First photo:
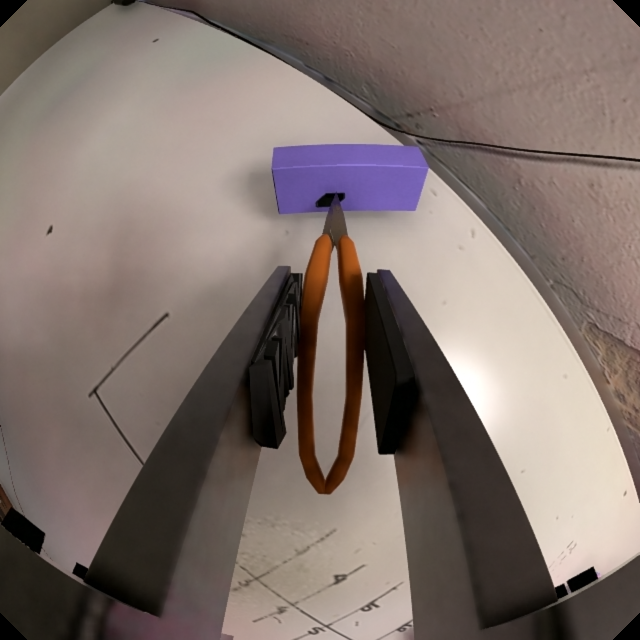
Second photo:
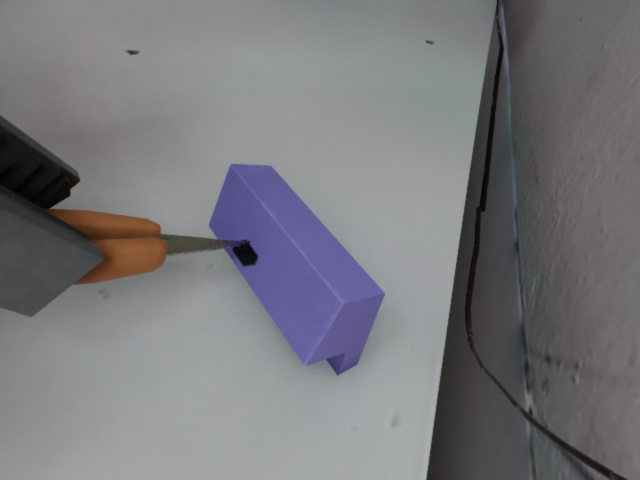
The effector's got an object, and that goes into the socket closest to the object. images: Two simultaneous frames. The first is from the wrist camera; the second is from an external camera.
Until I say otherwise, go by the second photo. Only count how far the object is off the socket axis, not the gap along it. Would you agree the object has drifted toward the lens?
Yes
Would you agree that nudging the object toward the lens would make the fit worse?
Yes
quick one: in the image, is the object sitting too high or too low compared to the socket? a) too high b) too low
a
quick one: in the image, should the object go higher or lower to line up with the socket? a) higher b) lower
b
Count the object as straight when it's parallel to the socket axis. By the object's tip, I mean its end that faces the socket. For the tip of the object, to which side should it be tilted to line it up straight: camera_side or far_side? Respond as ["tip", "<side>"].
["tip", "far_side"]
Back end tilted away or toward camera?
away
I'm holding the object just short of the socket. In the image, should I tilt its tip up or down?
Up
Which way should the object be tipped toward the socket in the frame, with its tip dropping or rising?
rising
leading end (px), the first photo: [335, 192]
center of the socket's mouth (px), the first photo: [330, 200]
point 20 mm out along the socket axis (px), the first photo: [334, 234]
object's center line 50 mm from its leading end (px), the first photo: [333, 299]
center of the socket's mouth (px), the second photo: [244, 253]
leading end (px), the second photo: [249, 243]
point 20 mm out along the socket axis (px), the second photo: [185, 259]
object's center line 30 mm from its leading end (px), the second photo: [148, 245]
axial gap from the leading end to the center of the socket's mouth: 1.7 mm
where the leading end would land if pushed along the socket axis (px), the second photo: [254, 243]
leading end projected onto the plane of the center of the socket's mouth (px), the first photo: [335, 189]
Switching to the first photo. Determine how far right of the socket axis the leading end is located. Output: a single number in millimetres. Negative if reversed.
2.7
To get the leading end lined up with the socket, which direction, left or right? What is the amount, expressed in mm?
left, 2.7 mm
